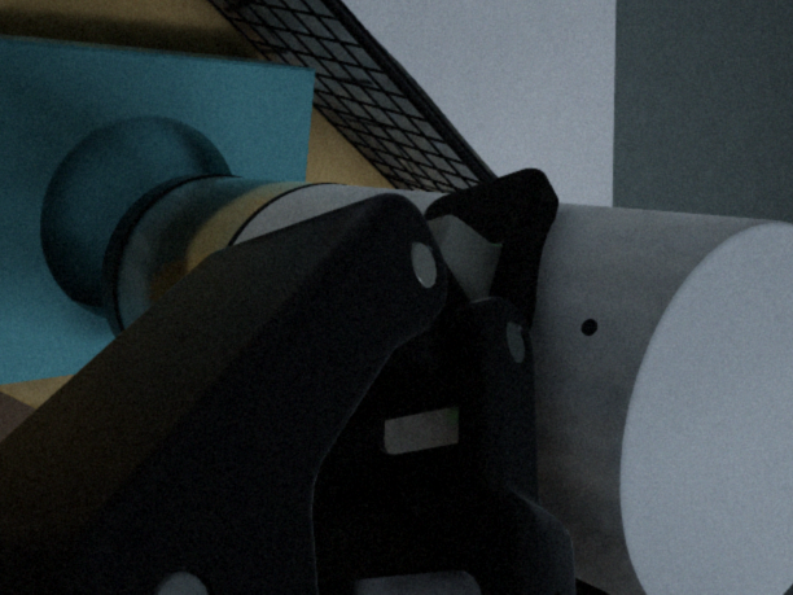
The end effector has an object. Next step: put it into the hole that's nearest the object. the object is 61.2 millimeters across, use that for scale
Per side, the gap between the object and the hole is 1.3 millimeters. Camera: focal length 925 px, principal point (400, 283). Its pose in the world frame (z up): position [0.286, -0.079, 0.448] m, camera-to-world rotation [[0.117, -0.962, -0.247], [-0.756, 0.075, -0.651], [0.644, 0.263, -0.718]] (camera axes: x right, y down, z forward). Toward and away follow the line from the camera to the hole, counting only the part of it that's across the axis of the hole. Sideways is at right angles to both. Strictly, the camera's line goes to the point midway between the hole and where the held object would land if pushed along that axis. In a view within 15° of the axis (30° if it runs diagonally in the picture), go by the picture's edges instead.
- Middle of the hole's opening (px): (146, 221)

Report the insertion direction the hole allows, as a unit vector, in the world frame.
[0.00, 0.00, -1.00]

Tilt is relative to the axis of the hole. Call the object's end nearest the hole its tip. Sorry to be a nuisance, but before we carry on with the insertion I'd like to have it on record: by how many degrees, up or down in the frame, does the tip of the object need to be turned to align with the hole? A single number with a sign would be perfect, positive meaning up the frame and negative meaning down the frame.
+6°

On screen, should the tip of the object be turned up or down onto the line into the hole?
up

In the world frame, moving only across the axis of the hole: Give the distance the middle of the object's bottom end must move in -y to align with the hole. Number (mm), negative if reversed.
-6
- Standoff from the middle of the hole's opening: 26 mm

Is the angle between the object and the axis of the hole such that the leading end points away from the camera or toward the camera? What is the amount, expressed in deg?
Away, 8°

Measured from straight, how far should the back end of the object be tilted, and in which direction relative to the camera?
8°, away from the camera

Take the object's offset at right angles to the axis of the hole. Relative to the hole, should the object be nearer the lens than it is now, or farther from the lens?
Nearer

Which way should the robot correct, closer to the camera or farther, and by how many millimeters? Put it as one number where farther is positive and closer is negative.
-11 mm
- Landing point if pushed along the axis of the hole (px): (163, 257)
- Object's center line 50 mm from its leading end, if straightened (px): (301, 330)
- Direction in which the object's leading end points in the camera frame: [-0.59, -0.12, 0.80]

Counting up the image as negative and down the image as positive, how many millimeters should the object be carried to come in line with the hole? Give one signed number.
-8 mm

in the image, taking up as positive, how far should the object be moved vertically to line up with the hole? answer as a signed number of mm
+8 mm
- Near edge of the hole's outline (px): (53, 173)
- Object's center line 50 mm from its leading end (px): (288, 302)

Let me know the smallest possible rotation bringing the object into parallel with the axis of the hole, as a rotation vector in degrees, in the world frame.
[5, -9, 0]
